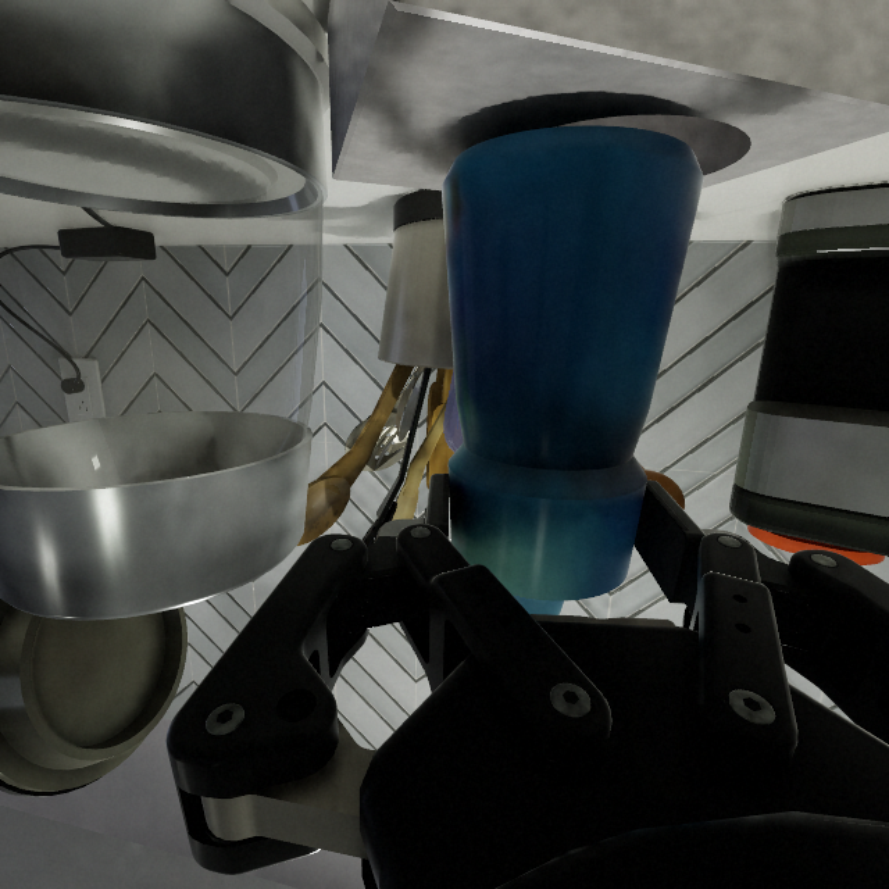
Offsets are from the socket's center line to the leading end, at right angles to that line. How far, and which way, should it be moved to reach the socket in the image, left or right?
13.5 mm right
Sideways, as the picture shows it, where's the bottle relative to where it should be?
Too far left
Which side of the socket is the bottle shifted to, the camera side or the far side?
The camera side, 16.3 mm.
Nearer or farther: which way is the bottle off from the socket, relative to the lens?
Nearer
